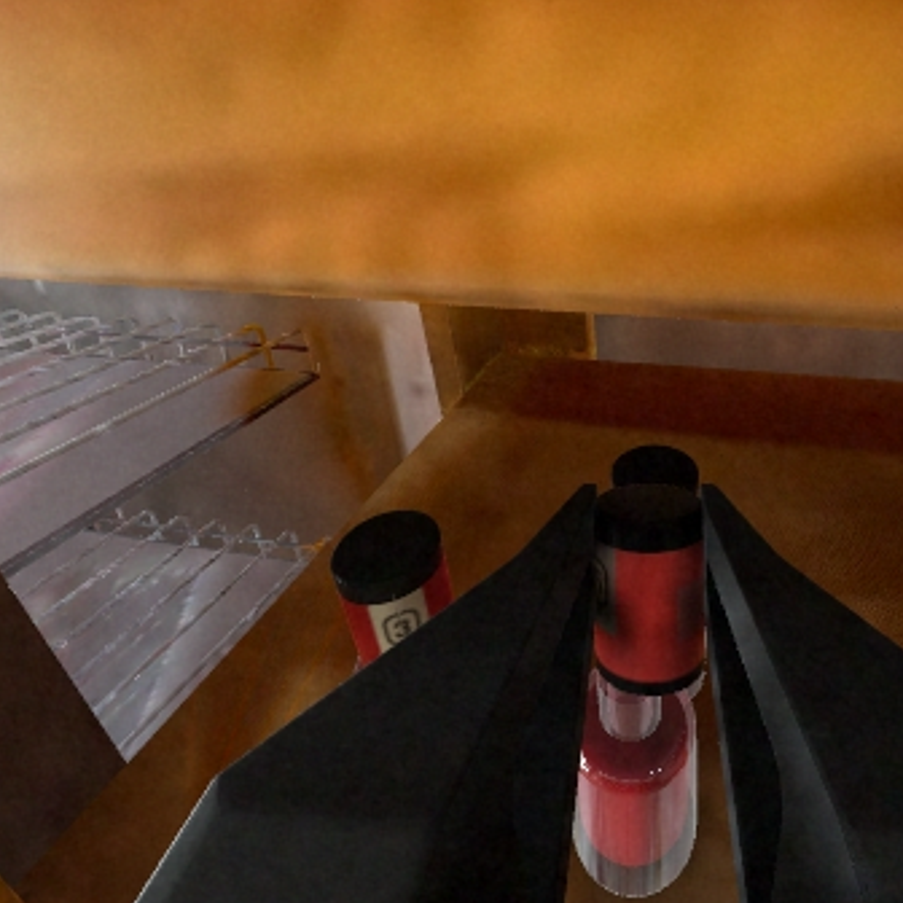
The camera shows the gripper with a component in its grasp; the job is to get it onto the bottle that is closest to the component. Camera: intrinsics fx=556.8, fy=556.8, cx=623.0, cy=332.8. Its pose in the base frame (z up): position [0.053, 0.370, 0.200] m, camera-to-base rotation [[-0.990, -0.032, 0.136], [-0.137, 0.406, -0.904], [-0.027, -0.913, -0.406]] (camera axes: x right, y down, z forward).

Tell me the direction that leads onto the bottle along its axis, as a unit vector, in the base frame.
[0.00, 0.00, -1.00]

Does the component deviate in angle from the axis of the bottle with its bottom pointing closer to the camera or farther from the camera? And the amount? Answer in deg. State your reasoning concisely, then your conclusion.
If it were straight, the component would be seen about 36° from end-on
It's seen about 56° from end-on
Its back end leans 56 - 36 = 20° farther from the camera, so its bottom points closer to the camera
Answer: closer, 20 degrees

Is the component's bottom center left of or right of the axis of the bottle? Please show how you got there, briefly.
Bottom at (649, 657), bottle at (629, 672)
Gap along the axis ≈ 4.5 mm
Pushed straight on, it lands at (649, 672)
Its miss has a component of 20.9 px right
Scale that way ≈ 4.95 px/mm
Offset = 20.9 / 4.95 = 4.2 mm
Answer: right

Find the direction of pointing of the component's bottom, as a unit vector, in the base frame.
[-0.04, 0.35, -0.94]

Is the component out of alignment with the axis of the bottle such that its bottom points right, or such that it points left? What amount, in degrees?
left, 1 degree

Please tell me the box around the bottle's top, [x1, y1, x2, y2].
[596, 642, 661, 705]

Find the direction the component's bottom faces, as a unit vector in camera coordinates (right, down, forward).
[0.01, 1.00, 0.06]

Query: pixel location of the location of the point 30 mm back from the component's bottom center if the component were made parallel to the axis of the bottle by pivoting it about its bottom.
(648, 542)

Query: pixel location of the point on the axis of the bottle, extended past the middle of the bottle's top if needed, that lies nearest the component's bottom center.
(628, 657)
